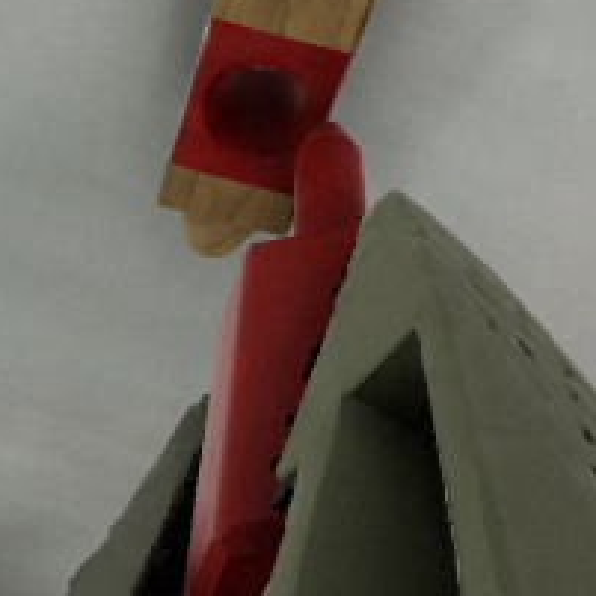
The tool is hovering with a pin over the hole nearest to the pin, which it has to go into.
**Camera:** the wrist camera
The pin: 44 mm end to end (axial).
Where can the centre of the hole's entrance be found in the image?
(258, 111)
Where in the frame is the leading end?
(328, 131)
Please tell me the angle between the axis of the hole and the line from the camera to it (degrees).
37.4 deg
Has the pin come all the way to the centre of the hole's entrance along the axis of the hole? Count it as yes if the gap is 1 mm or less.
yes
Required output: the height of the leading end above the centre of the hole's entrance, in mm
0 mm
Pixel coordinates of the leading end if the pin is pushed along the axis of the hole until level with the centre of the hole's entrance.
(329, 128)
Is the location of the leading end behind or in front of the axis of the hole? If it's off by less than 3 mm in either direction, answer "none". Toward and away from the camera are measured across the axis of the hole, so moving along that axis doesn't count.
none
